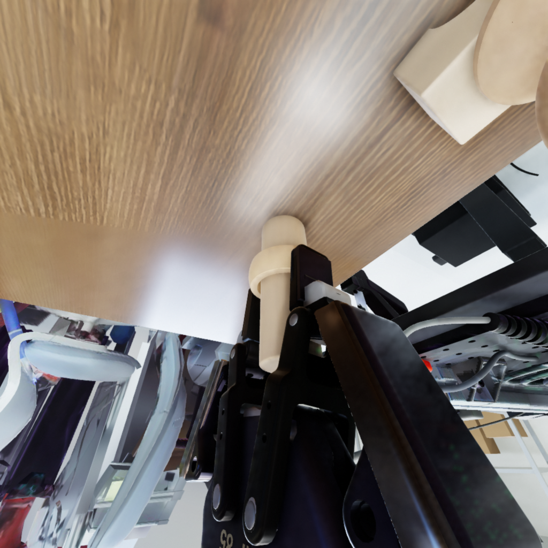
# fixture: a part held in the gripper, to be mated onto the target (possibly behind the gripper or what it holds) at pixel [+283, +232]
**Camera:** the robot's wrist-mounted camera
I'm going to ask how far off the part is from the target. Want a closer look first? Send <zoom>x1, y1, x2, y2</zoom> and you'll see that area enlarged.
<zoom>230, 190, 340, 300</zoom>
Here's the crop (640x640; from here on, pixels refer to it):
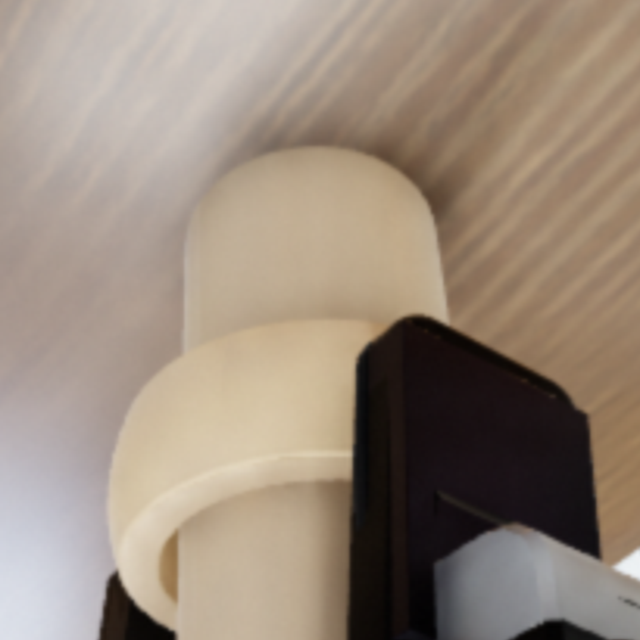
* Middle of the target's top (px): (310, 247)
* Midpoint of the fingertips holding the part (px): (335, 478)
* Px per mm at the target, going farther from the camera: 6.3
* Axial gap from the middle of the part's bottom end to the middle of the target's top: 29.5 mm
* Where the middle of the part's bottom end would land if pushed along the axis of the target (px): (305, 249)
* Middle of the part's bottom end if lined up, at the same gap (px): (321, 439)

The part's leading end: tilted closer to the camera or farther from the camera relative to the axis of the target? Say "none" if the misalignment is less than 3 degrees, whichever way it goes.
Closer

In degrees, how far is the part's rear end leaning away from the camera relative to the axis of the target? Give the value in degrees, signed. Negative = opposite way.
4

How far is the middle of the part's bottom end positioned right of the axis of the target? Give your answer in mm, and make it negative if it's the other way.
-0.6

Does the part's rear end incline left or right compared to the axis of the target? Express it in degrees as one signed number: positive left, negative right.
1
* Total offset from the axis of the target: 0.6 mm
